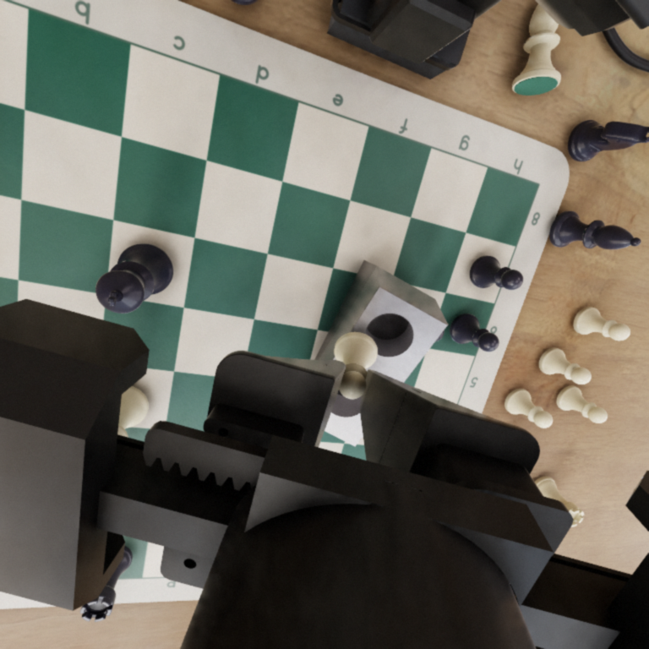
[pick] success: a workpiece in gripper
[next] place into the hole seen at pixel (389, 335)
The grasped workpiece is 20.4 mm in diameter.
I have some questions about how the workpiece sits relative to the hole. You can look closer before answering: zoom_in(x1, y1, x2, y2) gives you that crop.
zoom_in(300, 280, 460, 440)
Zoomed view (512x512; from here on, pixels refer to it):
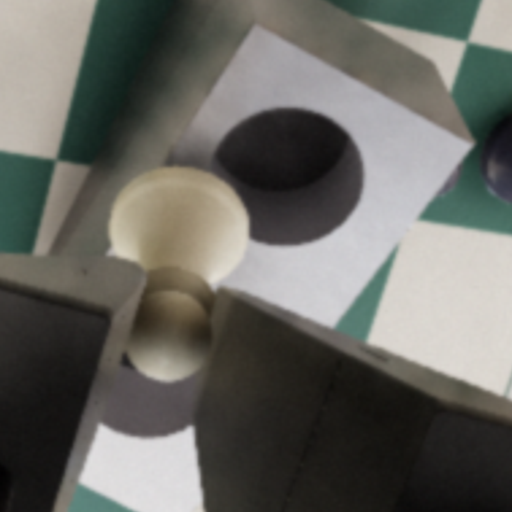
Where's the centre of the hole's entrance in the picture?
[286, 178]
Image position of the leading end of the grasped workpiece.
[179, 221]
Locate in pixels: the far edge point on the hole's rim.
[287, 246]
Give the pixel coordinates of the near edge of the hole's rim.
[284, 107]
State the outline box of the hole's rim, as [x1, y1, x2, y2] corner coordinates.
[208, 107, 364, 246]
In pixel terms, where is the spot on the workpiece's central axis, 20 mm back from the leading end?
[170, 304]
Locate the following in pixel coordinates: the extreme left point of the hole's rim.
[208, 181]
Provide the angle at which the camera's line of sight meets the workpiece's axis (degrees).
34.3
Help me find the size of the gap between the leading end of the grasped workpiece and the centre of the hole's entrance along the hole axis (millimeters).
2
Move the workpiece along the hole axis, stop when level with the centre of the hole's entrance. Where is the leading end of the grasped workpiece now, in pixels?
[179, 216]
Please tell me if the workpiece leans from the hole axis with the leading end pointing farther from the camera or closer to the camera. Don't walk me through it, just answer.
Closer
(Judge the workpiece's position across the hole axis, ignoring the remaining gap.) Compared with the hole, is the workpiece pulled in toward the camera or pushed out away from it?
Pushed out
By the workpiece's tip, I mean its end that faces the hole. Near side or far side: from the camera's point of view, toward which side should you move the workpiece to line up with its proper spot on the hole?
Near side
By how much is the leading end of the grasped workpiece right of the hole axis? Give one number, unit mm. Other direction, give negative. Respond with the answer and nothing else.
-16
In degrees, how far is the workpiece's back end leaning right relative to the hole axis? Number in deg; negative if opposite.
-2.6
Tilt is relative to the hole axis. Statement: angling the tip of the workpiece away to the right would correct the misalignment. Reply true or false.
false
